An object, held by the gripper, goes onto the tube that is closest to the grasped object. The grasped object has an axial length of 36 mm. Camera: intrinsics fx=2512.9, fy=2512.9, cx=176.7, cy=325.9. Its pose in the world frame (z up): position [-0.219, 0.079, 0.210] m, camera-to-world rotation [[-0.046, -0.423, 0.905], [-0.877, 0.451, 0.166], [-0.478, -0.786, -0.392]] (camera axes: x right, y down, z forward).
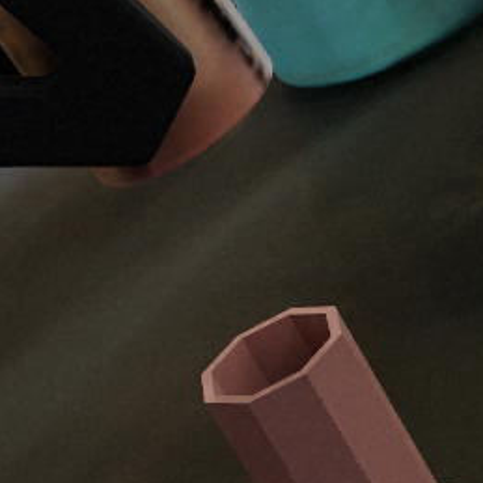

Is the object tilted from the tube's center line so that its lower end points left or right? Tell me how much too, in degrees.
right, 4 degrees
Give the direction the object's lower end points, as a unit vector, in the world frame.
[0.00, -0.08, -1.00]
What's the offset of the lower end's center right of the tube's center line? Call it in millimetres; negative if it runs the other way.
6
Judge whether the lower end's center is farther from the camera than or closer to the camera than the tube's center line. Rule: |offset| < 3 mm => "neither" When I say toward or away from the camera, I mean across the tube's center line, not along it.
farther
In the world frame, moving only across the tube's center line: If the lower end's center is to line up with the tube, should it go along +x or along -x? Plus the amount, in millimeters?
-x, 7 mm
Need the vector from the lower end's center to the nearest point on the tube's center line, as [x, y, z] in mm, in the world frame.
[-6.5, 4.7, 0.0]
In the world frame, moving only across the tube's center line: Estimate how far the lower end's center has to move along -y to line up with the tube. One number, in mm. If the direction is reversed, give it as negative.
-5
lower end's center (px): (186, 123)
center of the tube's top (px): (270, 354)
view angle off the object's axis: 71 degrees
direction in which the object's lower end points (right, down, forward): [0.55, 0.75, 0.38]
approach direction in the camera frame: [0.48, 0.79, 0.39]
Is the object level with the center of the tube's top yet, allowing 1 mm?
no
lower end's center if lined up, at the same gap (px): (155, 159)
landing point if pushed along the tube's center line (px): (298, 315)
